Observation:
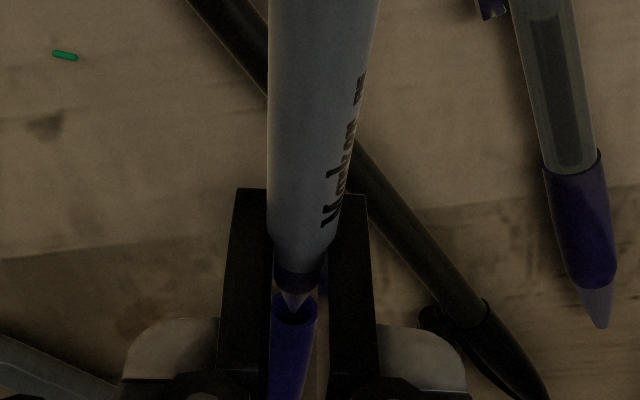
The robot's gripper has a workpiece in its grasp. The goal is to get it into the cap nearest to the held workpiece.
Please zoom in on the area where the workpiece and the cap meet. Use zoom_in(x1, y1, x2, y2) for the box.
zoom_in(170, 150, 420, 400)
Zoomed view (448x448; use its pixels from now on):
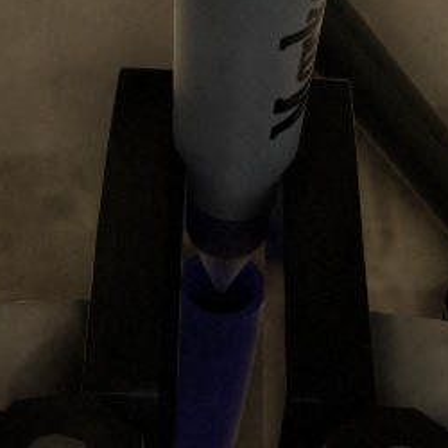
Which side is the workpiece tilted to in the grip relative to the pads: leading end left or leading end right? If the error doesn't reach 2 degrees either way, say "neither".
neither
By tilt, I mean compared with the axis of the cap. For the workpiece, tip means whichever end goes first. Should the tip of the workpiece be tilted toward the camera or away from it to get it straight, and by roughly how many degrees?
Toward the camera, 17.1°
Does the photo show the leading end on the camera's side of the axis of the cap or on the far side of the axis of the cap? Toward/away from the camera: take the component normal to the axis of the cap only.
camera's side
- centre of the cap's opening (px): [220, 285]
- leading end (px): [220, 289]
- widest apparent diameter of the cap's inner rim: 72 px
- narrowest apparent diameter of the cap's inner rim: 57 px
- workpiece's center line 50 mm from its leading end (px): [243, 65]
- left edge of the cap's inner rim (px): [184, 280]
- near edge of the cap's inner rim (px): [216, 314]
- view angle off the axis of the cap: 38.0 degrees
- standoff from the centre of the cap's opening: 1.2 cm
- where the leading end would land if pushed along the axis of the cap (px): [213, 347]
